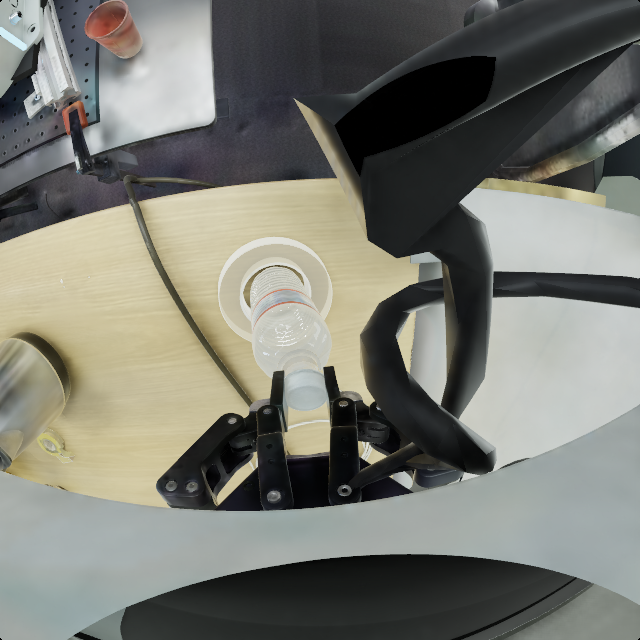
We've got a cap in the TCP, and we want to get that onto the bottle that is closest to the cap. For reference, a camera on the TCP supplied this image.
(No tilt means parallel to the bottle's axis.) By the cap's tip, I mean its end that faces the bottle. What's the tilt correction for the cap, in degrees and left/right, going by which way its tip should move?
9.4° left

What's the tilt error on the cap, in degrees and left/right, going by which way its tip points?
9.4° right

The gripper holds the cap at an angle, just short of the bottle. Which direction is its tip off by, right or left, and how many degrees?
Right, 9.4 degrees

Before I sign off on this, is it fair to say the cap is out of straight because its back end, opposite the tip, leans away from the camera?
Yes

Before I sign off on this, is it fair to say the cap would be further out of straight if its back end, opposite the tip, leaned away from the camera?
Yes

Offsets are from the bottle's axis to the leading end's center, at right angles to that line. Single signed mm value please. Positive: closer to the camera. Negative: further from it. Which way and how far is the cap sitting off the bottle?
2.2

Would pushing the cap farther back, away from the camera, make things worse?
No
